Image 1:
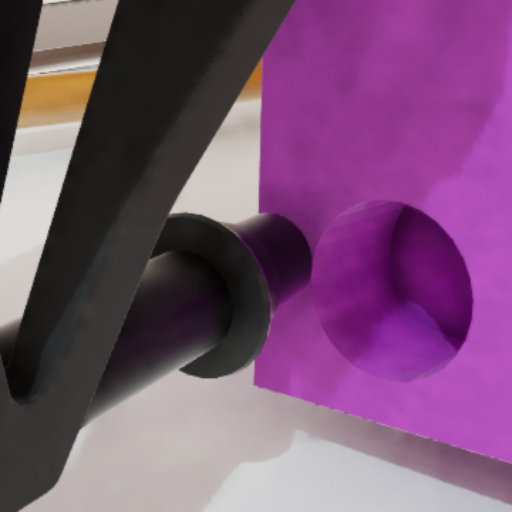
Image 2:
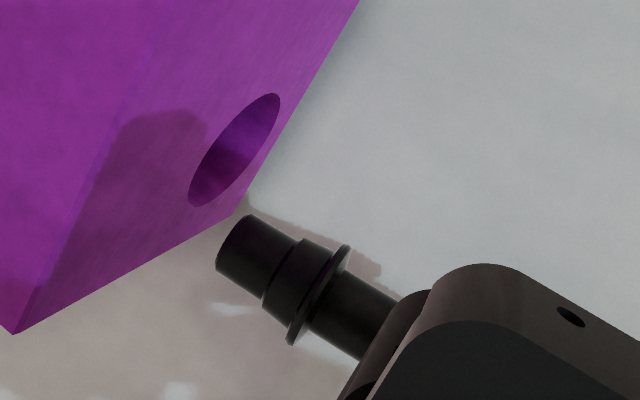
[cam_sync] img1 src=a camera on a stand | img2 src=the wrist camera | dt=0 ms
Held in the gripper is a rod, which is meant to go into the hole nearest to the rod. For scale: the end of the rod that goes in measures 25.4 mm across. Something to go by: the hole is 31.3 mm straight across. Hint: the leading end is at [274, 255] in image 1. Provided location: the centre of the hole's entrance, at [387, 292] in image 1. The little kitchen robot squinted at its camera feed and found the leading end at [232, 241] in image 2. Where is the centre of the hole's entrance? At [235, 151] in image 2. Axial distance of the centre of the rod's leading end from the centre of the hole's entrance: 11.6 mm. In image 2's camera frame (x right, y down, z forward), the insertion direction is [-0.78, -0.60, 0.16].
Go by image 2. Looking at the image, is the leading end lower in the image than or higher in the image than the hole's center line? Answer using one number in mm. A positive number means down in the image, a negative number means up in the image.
16

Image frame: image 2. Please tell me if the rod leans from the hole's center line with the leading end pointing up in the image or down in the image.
down

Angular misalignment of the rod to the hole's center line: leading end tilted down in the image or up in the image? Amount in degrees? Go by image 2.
7° down

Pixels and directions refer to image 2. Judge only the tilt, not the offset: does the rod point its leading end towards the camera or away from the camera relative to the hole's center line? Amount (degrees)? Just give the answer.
1° towards
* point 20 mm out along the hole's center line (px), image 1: [322, 320]
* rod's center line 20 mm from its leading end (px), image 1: [206, 291]
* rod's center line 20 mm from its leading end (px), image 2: [308, 288]
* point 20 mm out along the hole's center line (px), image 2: [305, 205]
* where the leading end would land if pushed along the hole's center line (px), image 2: [192, 209]
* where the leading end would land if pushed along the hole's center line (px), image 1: [313, 243]

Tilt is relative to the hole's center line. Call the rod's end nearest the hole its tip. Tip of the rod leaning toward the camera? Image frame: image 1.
No

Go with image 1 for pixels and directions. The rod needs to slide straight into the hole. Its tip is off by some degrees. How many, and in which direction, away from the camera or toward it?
3 degrees, away from the camera.

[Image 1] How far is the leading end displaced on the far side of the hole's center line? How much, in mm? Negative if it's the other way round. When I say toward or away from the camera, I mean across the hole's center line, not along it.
11
